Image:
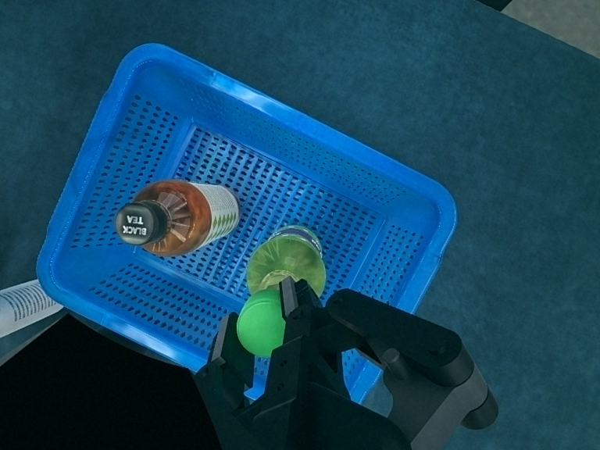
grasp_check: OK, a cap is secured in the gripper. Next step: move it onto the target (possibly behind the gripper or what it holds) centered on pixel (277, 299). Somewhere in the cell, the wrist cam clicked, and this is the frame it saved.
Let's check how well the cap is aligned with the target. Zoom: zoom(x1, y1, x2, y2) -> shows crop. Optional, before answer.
zoom(210, 230, 330, 350)
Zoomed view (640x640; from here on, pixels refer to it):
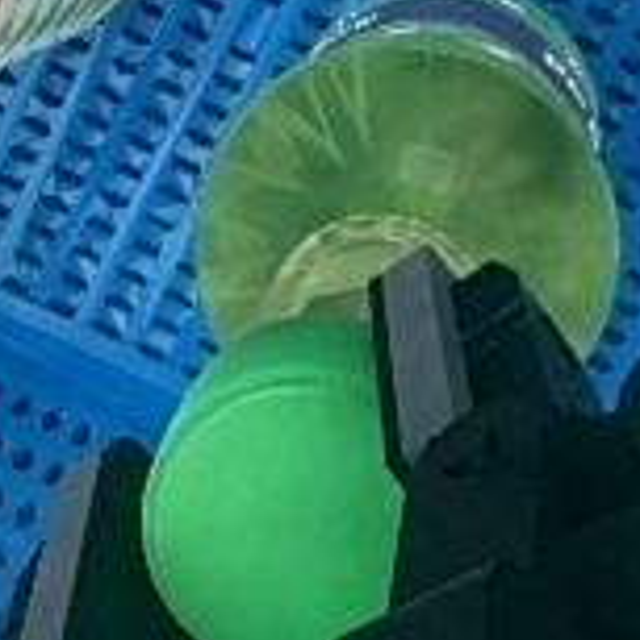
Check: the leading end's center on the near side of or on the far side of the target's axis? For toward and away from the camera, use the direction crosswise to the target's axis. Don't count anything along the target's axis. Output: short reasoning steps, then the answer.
Leading end at (324, 461), target at (362, 371)
Gap along the axis ≈ 38.2 mm
Pushed straight on, it lands at (364, 348)
Its miss has a component of 21.7 px to the near side
Scale that way ≈ 7.94 px/mm
Offset = 21.7 / 7.94 = 2.7 mm
Final answer: near side
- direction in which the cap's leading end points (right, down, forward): [0.04, -0.07, 1.00]
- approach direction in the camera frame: [0.04, -0.09, 1.00]
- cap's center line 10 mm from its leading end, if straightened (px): (311, 499)
